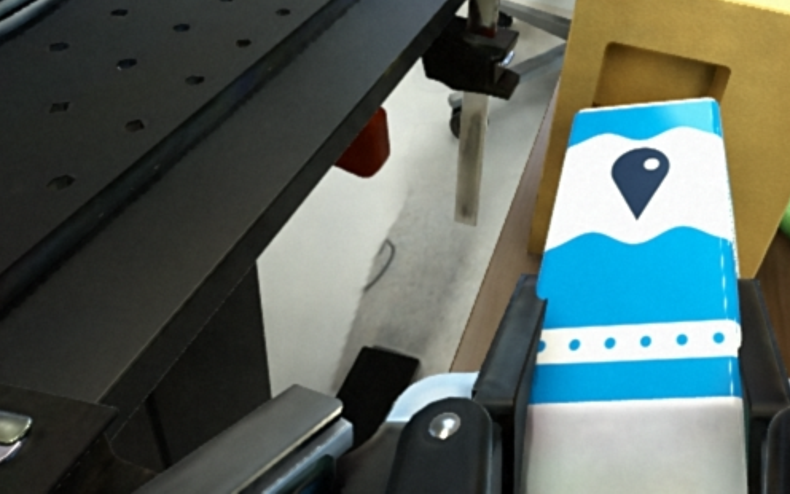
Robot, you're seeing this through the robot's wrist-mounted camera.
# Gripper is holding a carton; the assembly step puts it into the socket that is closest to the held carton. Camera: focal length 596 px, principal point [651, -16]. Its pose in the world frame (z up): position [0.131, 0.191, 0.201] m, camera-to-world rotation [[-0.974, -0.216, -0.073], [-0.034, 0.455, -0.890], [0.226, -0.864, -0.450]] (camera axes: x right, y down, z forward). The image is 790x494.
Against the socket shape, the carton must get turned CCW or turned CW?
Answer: CW
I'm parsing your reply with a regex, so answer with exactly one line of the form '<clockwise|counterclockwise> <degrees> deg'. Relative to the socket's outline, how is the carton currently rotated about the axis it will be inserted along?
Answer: counterclockwise 22 deg
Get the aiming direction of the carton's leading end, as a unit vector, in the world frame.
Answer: [0.00, -1.00, 0.00]
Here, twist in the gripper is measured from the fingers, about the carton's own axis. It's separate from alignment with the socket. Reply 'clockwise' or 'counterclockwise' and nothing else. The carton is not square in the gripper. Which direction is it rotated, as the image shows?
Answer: counterclockwise
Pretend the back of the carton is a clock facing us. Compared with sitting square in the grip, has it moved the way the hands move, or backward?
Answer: It has moved backward, 10°.
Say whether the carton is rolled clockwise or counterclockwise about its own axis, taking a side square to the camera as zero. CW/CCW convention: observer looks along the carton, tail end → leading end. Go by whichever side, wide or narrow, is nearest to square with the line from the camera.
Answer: Counterclockwise
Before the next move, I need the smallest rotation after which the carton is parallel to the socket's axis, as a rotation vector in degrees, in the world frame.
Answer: [0, 0, 0]
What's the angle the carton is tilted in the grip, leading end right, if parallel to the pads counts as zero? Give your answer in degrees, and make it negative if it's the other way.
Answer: +1
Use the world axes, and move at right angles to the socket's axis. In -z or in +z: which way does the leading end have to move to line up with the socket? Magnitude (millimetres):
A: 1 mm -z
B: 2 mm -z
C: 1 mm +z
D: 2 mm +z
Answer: B
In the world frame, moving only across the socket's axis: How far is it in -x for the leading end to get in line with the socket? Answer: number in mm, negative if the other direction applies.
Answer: 0
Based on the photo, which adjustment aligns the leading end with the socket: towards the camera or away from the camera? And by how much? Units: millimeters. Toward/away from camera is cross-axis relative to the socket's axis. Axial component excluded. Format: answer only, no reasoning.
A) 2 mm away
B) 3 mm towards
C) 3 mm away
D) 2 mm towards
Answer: A
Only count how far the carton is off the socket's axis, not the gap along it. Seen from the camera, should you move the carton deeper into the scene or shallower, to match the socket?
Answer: Deeper
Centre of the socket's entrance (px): [655, 104]
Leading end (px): [655, 154]
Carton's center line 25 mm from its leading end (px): [652, 226]
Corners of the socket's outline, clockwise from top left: [607, 40], [733, 67], [699, 162], [584, 138]
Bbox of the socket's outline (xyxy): [584, 40, 733, 162]
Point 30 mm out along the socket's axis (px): [652, 173]
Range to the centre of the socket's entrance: 19.6 cm
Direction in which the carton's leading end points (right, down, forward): [0.04, -0.45, 0.89]
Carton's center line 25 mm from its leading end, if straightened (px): [652, 226]
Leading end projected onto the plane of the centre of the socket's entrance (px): [657, 100]
